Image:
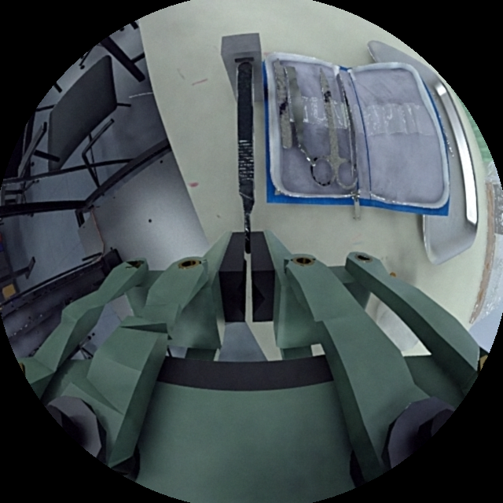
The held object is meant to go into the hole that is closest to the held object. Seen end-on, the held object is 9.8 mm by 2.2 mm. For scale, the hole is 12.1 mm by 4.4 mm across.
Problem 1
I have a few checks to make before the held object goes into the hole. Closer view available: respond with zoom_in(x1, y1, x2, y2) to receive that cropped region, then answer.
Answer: zoom_in(180, 20, 280, 120)
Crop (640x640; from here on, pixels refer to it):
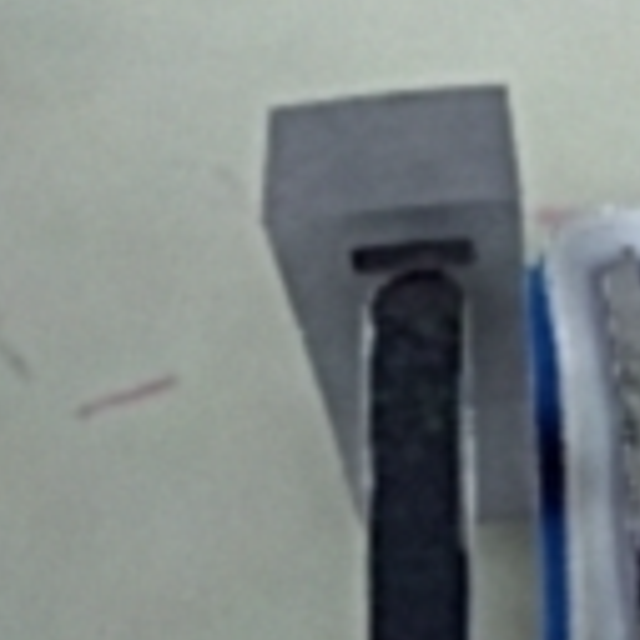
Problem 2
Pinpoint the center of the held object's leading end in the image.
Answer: (415, 274)
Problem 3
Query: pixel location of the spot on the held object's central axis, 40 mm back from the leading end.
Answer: (420, 567)
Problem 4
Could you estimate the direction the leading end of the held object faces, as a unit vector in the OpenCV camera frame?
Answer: [-0.02, -0.96, -0.28]
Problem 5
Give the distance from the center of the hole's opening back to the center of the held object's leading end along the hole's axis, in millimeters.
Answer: 1 mm
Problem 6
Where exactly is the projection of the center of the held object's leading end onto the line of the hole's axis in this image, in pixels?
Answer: (413, 259)
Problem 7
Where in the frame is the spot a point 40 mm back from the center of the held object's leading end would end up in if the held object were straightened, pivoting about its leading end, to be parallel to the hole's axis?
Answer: (427, 553)
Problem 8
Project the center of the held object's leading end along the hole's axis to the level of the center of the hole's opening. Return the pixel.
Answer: (415, 270)
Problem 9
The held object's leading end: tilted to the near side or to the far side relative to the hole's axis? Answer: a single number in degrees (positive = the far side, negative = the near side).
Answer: -4
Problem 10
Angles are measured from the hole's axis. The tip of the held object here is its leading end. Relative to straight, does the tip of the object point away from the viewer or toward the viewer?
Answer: toward
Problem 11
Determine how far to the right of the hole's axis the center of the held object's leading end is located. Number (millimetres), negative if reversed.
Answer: 0
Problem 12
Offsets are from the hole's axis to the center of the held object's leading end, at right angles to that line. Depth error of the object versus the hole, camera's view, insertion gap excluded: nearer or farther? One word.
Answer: farther
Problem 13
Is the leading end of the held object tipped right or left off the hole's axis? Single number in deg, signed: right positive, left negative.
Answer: +1
